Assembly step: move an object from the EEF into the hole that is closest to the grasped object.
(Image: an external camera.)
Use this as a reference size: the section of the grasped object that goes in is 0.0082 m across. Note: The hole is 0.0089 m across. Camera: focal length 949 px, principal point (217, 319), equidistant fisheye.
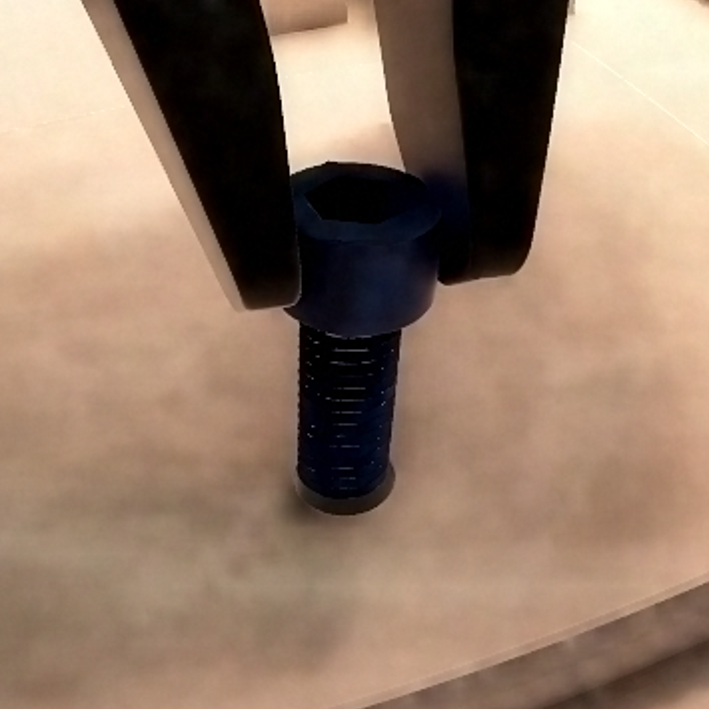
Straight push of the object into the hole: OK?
No. Tilt the object's rear end 2° left and 3° closer to the camera, pivoting on its bottom. Then slide it straight in.
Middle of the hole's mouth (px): (344, 475)
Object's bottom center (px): (342, 470)
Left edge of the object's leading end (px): (296, 468)
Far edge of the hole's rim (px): (345, 439)
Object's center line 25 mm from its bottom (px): (358, 232)
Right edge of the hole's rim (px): (393, 476)
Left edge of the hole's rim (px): (294, 474)
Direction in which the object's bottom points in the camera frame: [0.03, 0.81, 0.59]
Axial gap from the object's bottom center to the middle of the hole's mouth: 1 mm
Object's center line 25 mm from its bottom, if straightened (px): (344, 242)
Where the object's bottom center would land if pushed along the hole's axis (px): (341, 476)
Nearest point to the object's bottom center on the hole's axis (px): (344, 469)
